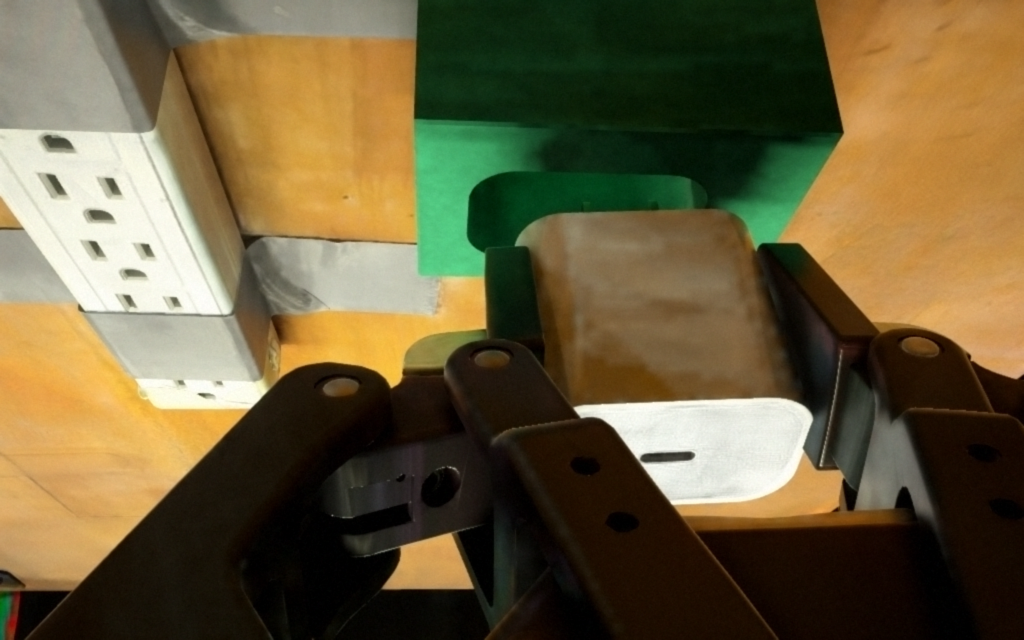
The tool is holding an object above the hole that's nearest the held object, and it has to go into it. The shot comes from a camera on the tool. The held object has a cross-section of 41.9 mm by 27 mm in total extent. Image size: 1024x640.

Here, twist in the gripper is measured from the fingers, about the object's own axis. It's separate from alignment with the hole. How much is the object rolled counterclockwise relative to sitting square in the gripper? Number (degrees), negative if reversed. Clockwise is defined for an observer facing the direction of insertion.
1

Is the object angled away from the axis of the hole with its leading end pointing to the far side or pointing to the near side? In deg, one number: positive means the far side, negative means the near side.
16

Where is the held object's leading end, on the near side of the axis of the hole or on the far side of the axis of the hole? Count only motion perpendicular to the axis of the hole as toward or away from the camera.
Near side

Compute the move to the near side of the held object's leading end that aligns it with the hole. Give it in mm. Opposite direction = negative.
-5.4

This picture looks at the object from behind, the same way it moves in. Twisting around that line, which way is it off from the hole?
Counterclockwise.

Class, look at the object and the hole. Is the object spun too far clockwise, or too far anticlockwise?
anticlockwise

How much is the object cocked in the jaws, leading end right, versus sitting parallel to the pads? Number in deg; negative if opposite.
0

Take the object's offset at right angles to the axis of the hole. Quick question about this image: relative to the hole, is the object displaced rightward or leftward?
It's displaced rightward.

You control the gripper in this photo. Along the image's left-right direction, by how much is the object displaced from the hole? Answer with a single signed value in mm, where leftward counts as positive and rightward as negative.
-6.7 mm

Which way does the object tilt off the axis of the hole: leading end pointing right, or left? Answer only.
Left

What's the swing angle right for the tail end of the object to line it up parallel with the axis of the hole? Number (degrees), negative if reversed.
-4

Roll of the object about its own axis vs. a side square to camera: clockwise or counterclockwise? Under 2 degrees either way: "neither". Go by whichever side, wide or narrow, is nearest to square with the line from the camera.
Clockwise

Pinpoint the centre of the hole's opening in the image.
[583, 219]

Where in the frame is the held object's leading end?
[617, 209]

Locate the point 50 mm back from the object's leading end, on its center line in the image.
[659, 416]

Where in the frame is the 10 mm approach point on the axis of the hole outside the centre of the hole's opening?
[586, 263]

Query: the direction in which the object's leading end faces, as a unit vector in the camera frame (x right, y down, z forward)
[-0.06, -0.73, 0.68]

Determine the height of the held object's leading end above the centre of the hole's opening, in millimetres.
1.7 mm

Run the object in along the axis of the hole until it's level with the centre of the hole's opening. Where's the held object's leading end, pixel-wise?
[616, 201]

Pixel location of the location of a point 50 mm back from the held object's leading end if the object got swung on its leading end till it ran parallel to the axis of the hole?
[637, 458]

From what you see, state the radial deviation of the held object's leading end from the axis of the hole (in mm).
8.6 mm
